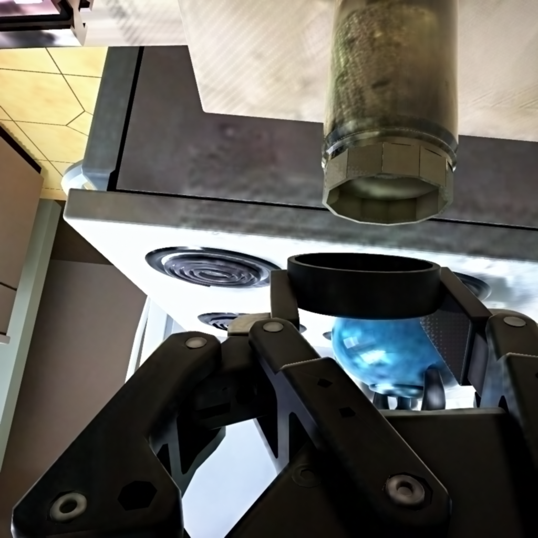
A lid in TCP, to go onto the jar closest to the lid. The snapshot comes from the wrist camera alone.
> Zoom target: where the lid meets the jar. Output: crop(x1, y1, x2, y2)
crop(200, 70, 480, 350)
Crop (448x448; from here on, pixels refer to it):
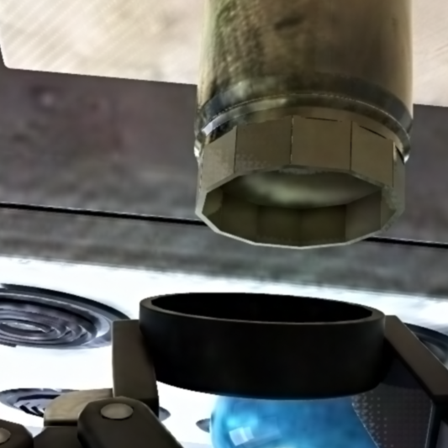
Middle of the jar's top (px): [295, 211]
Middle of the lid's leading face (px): [259, 305]
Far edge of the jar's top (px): [292, 248]
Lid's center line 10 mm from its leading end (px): [256, 355]
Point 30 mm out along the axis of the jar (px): [289, 354]
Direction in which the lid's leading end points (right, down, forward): [0.03, -0.99, -0.15]
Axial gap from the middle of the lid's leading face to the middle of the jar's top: 2.1 cm
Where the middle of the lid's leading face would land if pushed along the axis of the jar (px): [264, 209]
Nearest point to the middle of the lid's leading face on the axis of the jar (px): [291, 308]
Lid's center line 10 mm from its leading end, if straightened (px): [256, 354]
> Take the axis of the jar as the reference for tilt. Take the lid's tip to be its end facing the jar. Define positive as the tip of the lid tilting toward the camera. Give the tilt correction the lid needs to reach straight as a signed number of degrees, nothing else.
-24.5
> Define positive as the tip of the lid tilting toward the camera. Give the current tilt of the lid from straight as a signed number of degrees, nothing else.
24.5
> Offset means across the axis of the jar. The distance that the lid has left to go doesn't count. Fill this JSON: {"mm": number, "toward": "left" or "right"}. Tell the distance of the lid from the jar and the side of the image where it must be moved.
{"mm": 6, "toward": "right"}
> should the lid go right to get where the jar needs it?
yes
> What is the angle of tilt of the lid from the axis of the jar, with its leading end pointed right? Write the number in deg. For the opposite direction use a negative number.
0.5
